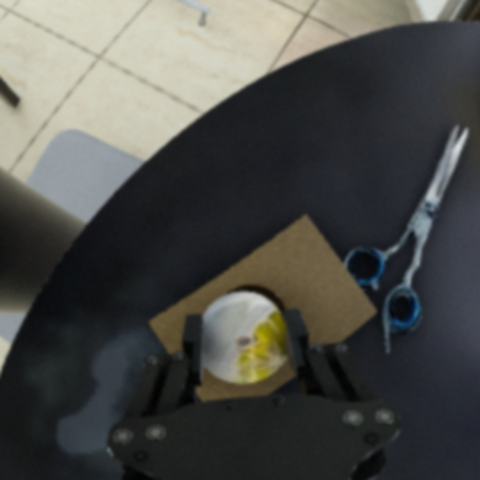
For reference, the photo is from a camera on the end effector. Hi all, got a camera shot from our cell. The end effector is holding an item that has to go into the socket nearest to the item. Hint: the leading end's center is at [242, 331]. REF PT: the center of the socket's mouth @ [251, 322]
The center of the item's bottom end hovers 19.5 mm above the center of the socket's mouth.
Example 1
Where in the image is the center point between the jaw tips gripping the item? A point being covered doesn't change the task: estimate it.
[243, 328]
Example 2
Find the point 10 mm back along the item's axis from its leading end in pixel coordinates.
[243, 338]
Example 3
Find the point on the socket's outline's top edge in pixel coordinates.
[250, 283]
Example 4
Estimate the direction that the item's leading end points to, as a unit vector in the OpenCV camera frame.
[0.04, 0.10, 0.99]
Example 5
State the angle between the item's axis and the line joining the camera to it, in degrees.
19
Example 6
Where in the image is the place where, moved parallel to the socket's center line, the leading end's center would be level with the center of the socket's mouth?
[241, 329]
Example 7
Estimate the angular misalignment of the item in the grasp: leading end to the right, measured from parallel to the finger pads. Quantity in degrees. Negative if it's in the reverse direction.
0
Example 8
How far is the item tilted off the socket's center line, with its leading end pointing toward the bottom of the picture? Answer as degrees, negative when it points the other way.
-15
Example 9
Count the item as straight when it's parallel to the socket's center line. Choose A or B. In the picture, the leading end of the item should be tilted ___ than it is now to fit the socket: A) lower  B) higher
A
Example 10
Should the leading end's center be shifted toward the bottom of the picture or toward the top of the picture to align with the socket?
Up
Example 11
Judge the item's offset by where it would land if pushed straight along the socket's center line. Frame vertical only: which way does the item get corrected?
Toward the top
